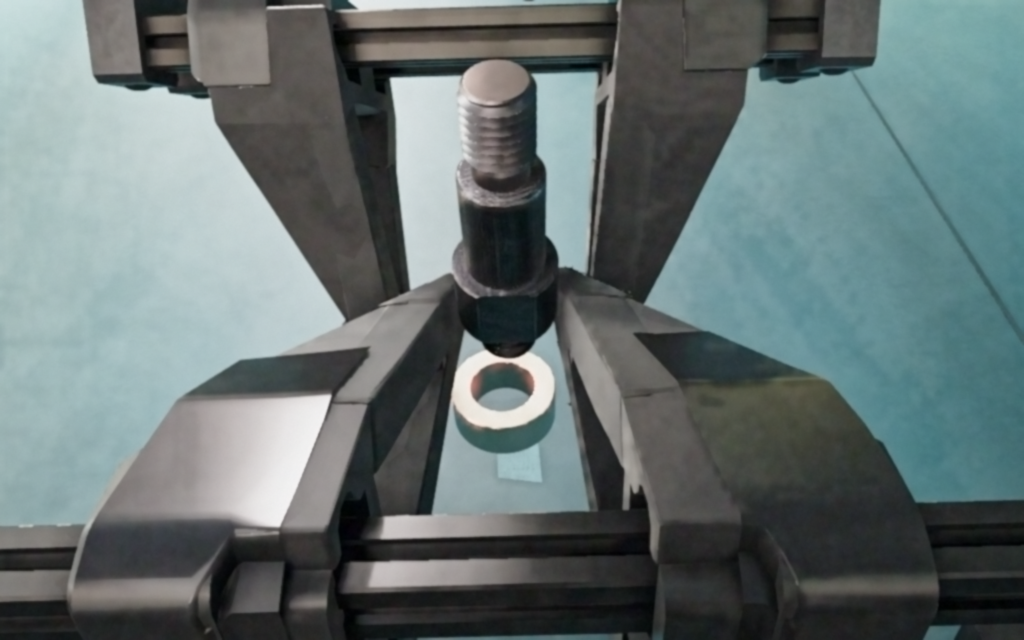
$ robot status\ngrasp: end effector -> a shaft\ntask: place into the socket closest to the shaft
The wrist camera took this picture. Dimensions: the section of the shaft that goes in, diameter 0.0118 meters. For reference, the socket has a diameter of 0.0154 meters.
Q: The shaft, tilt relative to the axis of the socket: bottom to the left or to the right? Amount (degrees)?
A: 1° left
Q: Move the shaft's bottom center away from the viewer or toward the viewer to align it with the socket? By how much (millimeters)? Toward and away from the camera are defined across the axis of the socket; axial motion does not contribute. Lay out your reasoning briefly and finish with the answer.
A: Bottom at (508, 339), socket at (502, 386)
Gap along the axis ≈ 21.7 mm
Pushed straight in, it lands at (512, 403)
Its miss has a component of 17.9 px toward the viewer
Scale that way ≈ 3.29 px/mm
Offset = 17.9 / 3.29 = 5.4 mm
=> 5.4 mm away
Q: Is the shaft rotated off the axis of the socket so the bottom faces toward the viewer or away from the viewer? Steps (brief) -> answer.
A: If it were straight, the shaft would be seen about 43° from end-on
It's seen about 34° from end-on
Its upper end leans 43 - 34 = 9° toward the viewer, so its bottom points away from the viewer
=> away
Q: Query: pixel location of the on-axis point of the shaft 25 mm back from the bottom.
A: (504, 264)
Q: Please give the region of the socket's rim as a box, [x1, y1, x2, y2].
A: [470, 361, 534, 411]
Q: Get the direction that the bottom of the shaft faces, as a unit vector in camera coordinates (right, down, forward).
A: [0.02, 0.58, 0.81]
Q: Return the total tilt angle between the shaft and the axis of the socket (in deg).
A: 9
